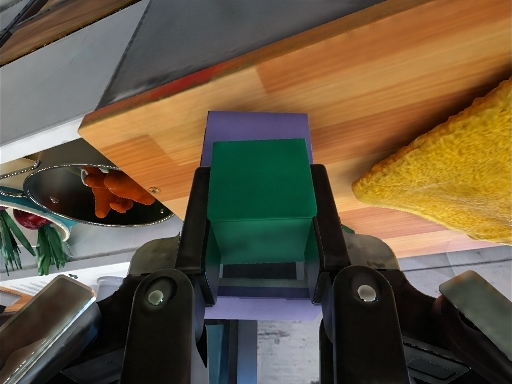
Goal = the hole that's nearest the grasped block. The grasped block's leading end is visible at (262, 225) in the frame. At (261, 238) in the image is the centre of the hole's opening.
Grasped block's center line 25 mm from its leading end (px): (260, 183)
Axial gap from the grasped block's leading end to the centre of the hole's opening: 4.2 mm
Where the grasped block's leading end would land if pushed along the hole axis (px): (261, 230)
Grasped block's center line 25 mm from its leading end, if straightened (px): (265, 185)
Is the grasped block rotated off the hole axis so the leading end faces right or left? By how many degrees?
Right, 3.4°
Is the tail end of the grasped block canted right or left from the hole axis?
Left
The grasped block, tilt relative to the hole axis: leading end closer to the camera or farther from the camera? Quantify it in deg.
Closer, 1.1°
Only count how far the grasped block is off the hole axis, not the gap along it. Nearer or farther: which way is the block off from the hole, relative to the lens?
Farther
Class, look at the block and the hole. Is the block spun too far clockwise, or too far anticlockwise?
anticlockwise
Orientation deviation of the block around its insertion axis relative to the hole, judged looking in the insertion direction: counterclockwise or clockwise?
counterclockwise
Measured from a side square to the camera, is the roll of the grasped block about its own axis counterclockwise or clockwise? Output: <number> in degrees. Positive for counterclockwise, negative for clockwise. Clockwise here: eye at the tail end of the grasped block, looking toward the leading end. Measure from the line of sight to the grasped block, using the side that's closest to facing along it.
+0.3
